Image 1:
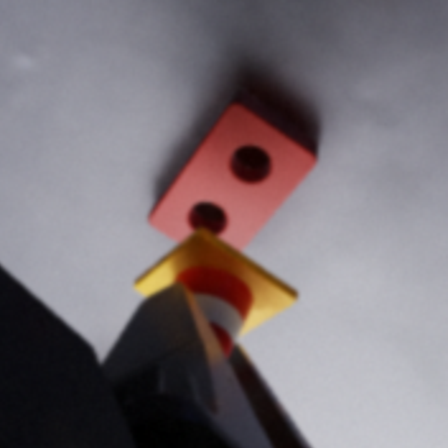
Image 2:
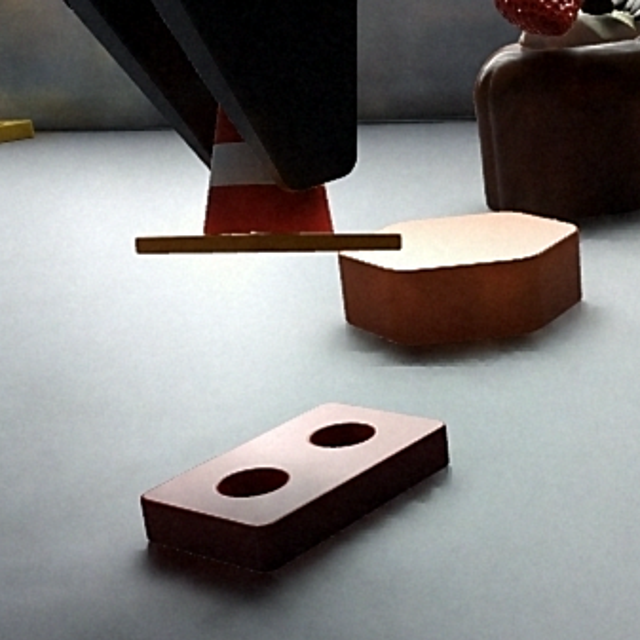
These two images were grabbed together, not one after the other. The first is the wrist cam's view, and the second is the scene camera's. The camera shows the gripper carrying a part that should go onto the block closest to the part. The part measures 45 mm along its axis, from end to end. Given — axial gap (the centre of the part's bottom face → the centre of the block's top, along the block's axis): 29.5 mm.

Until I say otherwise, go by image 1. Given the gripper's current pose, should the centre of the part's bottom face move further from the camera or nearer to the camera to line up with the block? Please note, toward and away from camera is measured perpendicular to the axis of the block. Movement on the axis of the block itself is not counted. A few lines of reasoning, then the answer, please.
Image 1: leading end at (215, 285), block at (228, 192)
Image 2: leading end at (269, 252), block at (298, 457)
Let g be the gap along the axis, d the offset away from image 1's camera, and s the offset to the right in image 1
s ≈ 3.0 mm
In image 1 it looks 21.0 mm out along the axis: 0.53 g + 0.85 d - 0.01 s = 21.0
In image 2 it looks 30.0 mm out along the axis: 0.93 g + 0.33 d + 0.15 s = 30.0
Solving: g = 29.5 mm, d = 6.3 mm
So: nearer
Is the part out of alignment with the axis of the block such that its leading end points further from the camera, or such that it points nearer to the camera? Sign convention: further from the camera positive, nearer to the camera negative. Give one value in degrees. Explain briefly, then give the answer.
Leading end at (215, 285)
10 mm back along its center line: (205, 320)
If it were straight, that would be at (208, 313)
The difference has a component of 8.2 px further from the camera
At about 3.44 px/mm, that's 8.2 / 3.44 = 2.4 mm
Its tail end leans asin(2.4 / 10) = 14° that way, so its leading end points nearer to the camera
So: -14
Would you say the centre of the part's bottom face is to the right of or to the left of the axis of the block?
right
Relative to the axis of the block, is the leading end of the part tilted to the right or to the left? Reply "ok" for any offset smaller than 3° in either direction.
ok
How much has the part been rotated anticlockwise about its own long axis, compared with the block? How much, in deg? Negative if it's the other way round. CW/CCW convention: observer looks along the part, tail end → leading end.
-7
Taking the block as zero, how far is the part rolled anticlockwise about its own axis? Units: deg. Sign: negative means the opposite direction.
-7
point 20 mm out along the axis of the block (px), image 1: (215, 237)
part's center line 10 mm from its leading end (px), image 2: (267, 182)
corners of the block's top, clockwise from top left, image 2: (132, 497), (325, 400), (451, 420), (264, 529)
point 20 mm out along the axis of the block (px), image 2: (280, 328)
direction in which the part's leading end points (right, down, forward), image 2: [0.01, 0.99, 0.15]
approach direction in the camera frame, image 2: [0.09, 0.92, 0.37]
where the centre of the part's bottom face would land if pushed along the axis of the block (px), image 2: (295, 441)
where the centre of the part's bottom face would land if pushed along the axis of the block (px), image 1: (234, 216)
